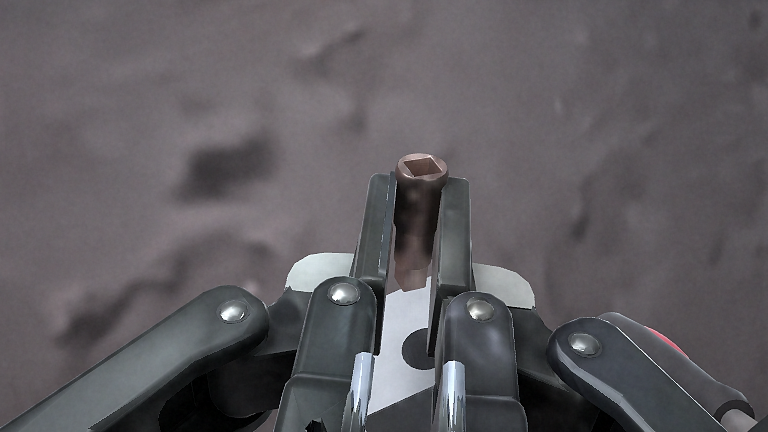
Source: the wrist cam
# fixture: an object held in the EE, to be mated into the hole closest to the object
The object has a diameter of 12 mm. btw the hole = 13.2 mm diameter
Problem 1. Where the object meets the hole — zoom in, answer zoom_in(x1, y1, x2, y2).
zoom_in(230, 80, 560, 410)
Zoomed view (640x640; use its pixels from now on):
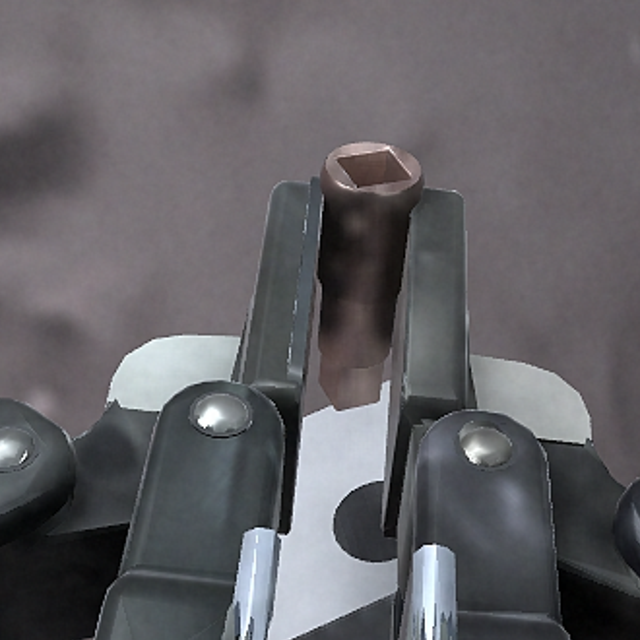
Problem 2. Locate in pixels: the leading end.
(348, 393)
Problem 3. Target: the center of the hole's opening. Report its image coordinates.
(380, 520)
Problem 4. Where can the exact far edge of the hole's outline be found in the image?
(369, 482)
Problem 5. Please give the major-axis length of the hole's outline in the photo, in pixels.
97 px
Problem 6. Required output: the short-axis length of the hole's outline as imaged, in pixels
81 px
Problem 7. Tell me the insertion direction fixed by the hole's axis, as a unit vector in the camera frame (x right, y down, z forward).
[0.20, 0.69, 0.70]
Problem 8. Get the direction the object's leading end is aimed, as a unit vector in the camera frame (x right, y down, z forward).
[-0.06, 0.81, 0.58]
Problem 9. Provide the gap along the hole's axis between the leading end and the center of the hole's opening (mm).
21 mm
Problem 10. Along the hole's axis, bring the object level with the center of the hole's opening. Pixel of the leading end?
(375, 489)
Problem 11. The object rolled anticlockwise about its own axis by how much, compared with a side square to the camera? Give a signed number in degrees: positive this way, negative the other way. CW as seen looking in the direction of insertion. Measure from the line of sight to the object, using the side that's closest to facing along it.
27.2
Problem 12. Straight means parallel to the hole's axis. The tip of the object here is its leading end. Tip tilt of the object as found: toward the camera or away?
As found, the tip is tilted 7.0° toward the camera.
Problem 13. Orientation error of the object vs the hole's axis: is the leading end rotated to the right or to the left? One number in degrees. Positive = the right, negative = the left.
-16.6
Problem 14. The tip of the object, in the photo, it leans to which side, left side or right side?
left
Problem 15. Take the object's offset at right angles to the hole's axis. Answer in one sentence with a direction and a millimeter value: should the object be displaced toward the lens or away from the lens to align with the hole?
It should be displaced 5 mm toward the lens.
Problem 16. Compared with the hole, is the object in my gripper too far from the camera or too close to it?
It's too far from the camera.
